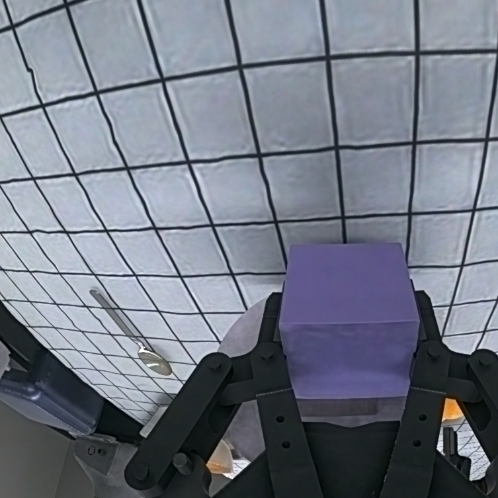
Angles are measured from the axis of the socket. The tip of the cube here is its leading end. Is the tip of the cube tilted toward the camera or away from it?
toward
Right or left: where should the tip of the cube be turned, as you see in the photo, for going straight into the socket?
right
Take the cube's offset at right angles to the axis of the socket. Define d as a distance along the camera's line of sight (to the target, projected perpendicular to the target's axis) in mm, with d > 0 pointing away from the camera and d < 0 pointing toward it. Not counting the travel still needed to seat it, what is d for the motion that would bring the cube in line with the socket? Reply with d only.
2
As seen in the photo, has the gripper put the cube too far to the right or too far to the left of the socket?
It has put it too far to the right.
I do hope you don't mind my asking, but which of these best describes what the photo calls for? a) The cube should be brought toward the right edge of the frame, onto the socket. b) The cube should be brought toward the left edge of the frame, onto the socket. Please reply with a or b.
b
